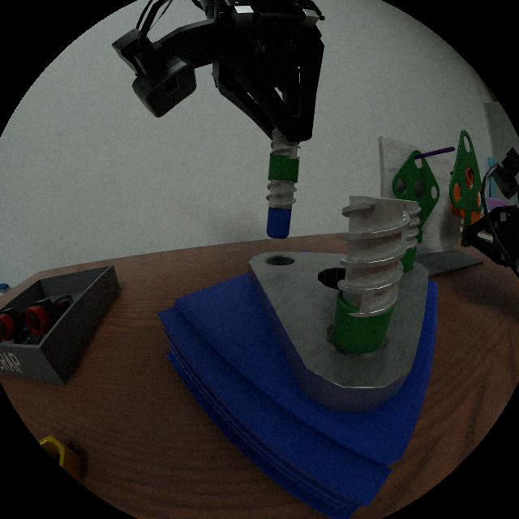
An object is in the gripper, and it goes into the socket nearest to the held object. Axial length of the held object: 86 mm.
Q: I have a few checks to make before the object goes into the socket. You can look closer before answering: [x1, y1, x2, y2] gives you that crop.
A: [220, 150, 360, 290]
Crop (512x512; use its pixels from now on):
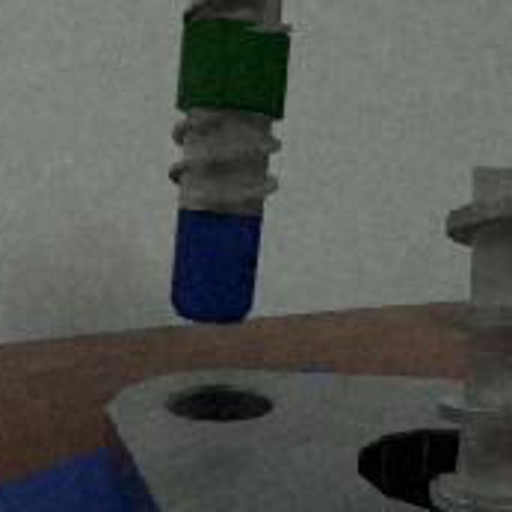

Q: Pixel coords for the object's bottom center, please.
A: (209, 318)

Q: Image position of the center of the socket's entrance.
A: (222, 401)

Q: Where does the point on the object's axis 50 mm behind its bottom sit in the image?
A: (234, 55)

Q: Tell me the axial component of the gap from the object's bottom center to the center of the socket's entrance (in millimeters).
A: 18 mm

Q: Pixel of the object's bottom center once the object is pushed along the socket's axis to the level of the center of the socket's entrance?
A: (212, 407)

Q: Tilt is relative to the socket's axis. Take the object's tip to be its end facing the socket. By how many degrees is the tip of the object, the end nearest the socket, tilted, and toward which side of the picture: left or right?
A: 8° to the left

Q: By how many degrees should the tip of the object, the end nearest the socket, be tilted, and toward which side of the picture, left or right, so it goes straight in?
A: 8° to the right

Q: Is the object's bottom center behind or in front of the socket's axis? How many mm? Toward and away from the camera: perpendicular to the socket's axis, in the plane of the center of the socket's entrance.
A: in front, 3 mm

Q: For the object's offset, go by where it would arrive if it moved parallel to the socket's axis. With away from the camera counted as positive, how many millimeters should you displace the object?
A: 3 mm
